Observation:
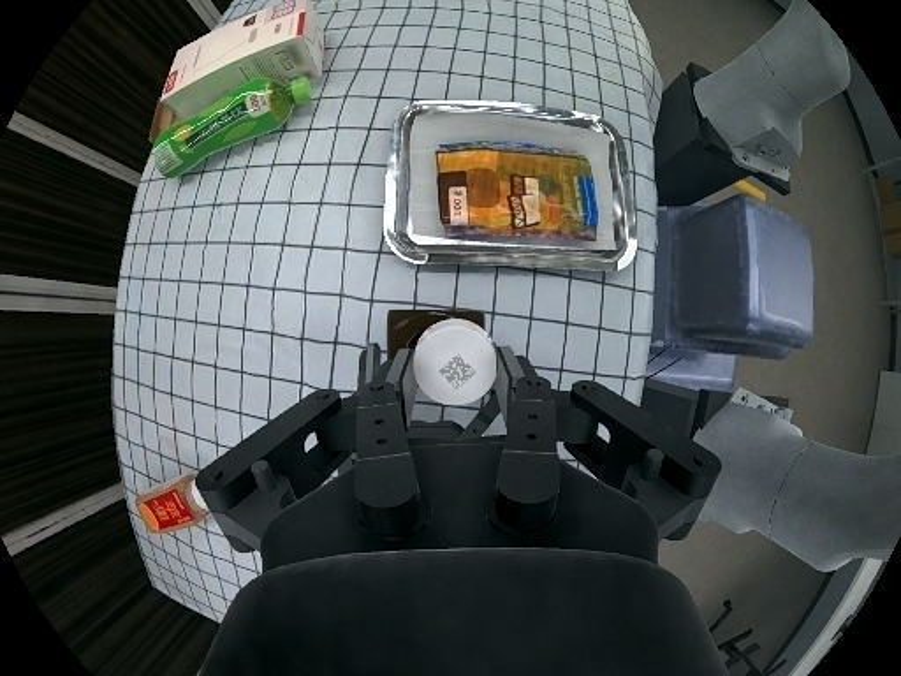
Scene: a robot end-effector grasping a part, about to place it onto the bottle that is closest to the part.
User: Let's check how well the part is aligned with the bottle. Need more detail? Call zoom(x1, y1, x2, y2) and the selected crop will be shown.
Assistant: zoom(380, 260, 560, 440)
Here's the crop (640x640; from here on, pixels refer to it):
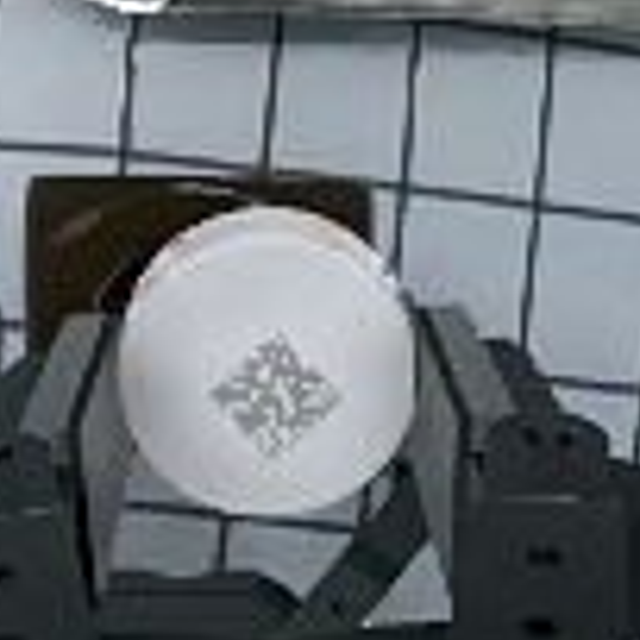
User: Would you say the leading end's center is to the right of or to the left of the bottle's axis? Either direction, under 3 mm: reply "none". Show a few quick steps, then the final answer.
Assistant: Leading end at (267, 350), bottle at (190, 346)
Gap along the axis ≈ 9.4 mm
Pushed straight on, it lands at (265, 344)
Its miss has a component of 74.9 px to the right
Scale that way ≈ 7.1 px/mm
Offset = 74.9 / 7.1 = 10.5 mm
So: Right
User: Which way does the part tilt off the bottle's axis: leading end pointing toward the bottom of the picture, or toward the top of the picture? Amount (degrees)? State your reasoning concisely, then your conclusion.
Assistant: Leading end at (267, 350)
10 mm back along its center line: (267, 375)
If it were straight, that would be at (269, 356)
The difference has a component of 18.4 px toward the bottom of the picture
At about 7.94 px/mm, that's 18.4 / 7.94 = 2.3 mm
Its rear end leans asin(2.3 / 10) = 13° that way, so its leading end points toward the top of the picture
So: Up, 13 deg
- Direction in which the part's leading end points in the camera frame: [0.01, -0.26, 0.97]
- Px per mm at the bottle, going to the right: 7.1
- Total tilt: 14 deg
